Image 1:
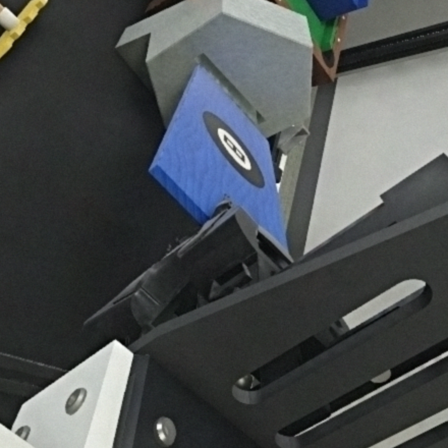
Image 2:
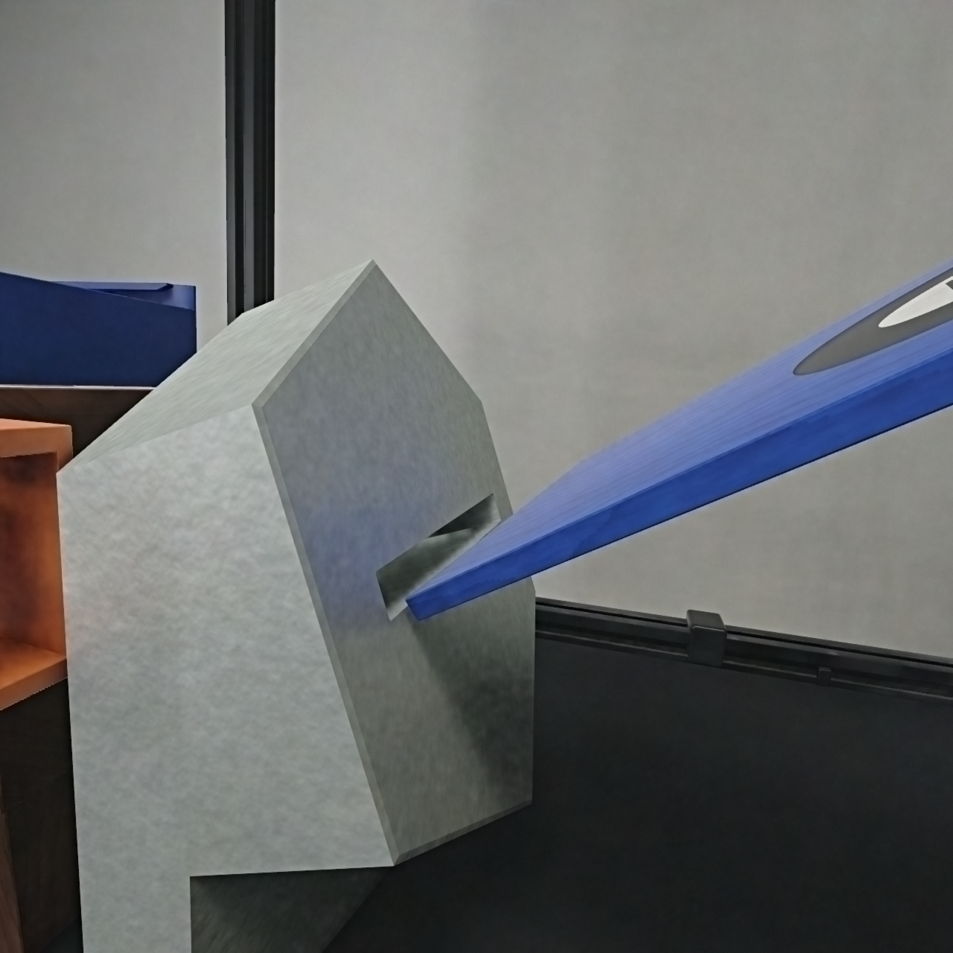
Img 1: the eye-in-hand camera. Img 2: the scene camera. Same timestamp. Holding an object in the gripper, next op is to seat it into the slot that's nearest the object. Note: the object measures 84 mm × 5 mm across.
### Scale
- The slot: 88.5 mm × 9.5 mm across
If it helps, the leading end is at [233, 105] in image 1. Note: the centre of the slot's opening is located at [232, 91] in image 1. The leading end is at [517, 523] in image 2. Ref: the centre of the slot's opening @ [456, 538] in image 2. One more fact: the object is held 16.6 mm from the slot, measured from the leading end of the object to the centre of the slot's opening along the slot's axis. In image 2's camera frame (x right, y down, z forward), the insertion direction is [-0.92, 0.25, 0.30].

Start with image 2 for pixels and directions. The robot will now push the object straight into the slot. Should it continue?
No. Tilt the object's rear end 10° down in the image and 25° farther from the camera, pivoting on its leading end. Roll it 5° clockwise, as seen from its rear end. Then push it straight in.
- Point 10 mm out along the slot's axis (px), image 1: [232, 100]
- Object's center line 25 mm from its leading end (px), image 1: [232, 115]
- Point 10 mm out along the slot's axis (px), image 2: [492, 530]
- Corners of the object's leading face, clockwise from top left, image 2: [403, 599], [580, 461], [589, 475], [417, 622]
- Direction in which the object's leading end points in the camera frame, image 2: [-0.66, 0.40, 0.64]
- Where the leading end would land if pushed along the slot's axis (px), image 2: [456, 537]
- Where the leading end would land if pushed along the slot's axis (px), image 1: [232, 91]
